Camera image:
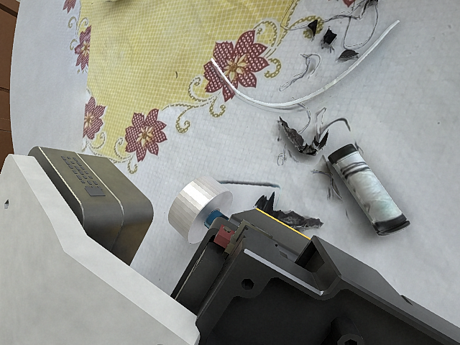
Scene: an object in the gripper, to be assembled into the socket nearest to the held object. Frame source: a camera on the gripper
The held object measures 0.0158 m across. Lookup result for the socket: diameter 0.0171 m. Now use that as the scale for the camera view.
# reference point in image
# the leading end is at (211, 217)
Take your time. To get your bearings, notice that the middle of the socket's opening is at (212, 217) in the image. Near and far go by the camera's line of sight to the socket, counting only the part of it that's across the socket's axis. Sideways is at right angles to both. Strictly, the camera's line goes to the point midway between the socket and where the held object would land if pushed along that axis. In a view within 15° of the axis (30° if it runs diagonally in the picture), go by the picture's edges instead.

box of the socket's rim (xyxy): [204, 208, 219, 226]
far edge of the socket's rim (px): (215, 220)
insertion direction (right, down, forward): [-0.75, -0.52, 0.42]
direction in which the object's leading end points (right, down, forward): [-0.74, -0.52, 0.43]
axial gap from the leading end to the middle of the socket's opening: 0.9 mm
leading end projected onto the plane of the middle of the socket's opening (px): (210, 217)
